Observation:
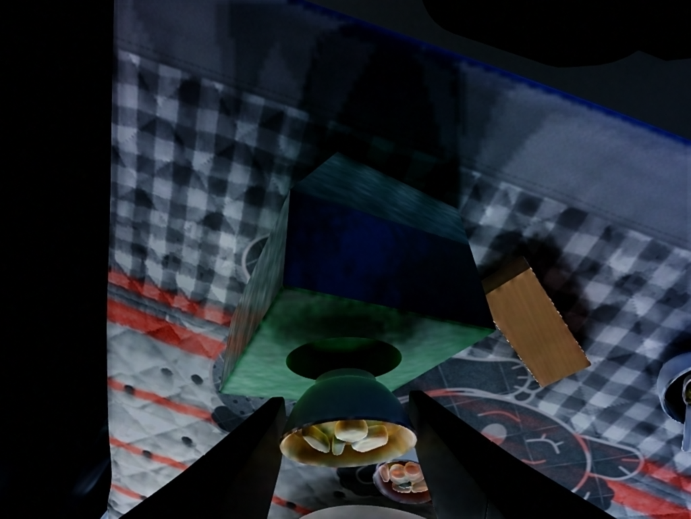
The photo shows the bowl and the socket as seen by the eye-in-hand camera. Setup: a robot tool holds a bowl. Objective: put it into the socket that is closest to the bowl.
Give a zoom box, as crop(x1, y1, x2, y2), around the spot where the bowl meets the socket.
crop(190, 269, 440, 519)
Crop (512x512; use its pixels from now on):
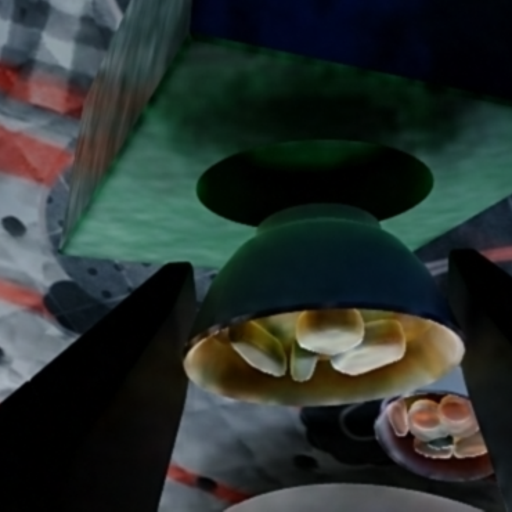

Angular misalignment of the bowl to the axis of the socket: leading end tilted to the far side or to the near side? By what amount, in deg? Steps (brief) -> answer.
If it were straight, the bowl would be seen about 72° from end-on
It's seen about 64° from end-on
Its back end leans 72 - 64 = 8° to the near side, so its leading end points to the far side
Answer: far side, 8°

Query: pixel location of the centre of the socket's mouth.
(315,191)

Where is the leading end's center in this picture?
(318,234)

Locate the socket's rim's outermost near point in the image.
(313,139)

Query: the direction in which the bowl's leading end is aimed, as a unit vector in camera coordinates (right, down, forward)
[-0.05, -0.71, 0.70]

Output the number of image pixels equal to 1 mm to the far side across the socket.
2.2

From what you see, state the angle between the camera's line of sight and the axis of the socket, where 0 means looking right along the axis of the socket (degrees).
69°

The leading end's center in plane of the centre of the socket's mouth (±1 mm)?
no

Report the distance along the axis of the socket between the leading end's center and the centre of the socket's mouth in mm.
7.3 mm

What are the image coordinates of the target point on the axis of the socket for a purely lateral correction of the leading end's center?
(316,233)

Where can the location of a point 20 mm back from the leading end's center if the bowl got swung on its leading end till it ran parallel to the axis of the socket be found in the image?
(323,366)

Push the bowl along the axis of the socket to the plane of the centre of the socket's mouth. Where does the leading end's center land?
(316,192)
